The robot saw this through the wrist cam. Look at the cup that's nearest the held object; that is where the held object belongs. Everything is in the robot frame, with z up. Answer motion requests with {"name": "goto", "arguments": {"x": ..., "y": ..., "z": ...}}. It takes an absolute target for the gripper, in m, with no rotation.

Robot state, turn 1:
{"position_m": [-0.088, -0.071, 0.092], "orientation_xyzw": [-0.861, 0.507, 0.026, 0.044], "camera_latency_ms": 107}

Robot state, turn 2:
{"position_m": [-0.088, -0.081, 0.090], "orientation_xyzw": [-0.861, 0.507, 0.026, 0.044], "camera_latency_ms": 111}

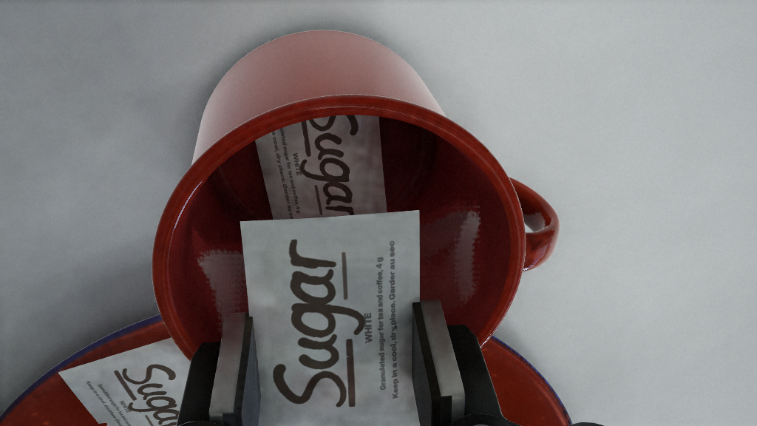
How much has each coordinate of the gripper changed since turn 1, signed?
[0.000, -0.010, -0.002]

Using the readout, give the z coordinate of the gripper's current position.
0.090 m

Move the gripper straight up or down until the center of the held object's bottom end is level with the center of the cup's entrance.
{"name": "goto", "arguments": {"x": -0.088, "y": -0.081, "z": 0.077}}

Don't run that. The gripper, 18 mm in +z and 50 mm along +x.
{"name": "goto", "arguments": {"x": -0.038, "y": -0.081, "z": 0.108}}
